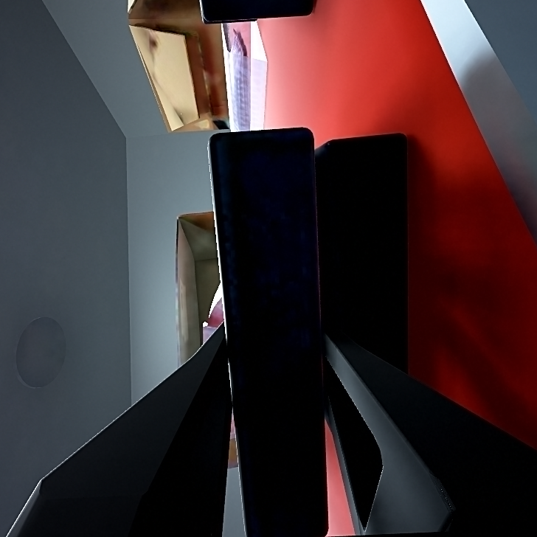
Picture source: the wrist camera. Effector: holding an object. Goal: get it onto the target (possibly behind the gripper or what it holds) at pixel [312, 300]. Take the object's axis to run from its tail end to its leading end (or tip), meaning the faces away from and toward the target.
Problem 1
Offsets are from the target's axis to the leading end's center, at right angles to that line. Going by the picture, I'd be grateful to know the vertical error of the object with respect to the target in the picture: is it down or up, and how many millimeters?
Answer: Down, 8.7 mm
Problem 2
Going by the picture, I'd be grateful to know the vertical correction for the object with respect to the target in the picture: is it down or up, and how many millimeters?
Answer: Up, 8.7 mm
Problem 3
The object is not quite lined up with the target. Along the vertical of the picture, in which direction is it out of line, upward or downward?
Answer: Downward
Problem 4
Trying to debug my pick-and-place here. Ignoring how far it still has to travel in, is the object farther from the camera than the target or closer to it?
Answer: Closer
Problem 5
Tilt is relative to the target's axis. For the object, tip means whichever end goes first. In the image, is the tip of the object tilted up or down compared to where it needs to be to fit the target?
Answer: down
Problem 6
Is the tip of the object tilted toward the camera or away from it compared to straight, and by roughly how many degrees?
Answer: Toward the camera, 4.0°
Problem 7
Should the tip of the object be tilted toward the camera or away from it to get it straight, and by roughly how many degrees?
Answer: Away from the camera, 4.0°
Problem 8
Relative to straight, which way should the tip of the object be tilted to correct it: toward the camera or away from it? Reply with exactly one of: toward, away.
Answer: away
